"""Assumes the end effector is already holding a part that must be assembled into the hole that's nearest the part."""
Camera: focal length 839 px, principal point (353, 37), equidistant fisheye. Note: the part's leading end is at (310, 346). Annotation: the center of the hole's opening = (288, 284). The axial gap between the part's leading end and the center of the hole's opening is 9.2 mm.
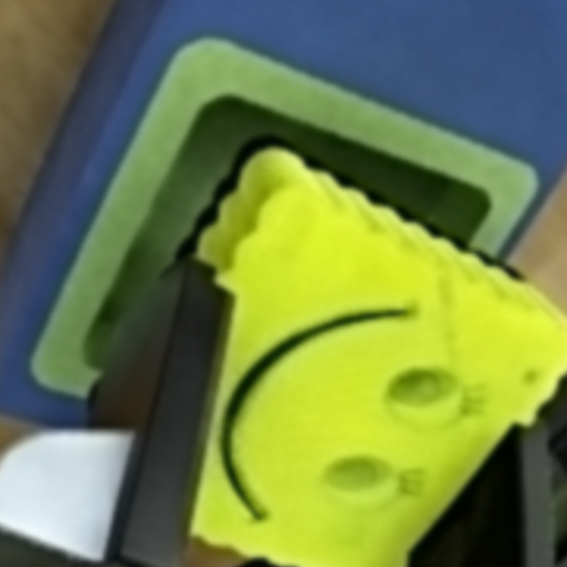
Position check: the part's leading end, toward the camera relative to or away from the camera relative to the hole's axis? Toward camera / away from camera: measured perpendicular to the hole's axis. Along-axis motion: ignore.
Away
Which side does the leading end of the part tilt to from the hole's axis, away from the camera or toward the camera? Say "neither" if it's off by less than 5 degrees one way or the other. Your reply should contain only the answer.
Away
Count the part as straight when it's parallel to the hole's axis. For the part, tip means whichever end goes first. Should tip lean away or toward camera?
toward
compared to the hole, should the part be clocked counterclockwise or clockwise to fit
counterclockwise
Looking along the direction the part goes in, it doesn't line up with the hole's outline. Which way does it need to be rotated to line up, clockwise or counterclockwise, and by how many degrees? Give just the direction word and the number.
counterclockwise 7
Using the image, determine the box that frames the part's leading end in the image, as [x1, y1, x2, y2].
[78, 121, 529, 512]
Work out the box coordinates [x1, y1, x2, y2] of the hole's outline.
[72, 85, 501, 421]
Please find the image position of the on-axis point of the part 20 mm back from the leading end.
(343, 421)
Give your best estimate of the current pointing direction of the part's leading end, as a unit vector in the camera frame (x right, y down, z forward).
[-0.26, -0.16, 0.95]
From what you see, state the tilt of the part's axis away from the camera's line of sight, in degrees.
32 degrees
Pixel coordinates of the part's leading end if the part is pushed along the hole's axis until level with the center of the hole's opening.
(293, 307)
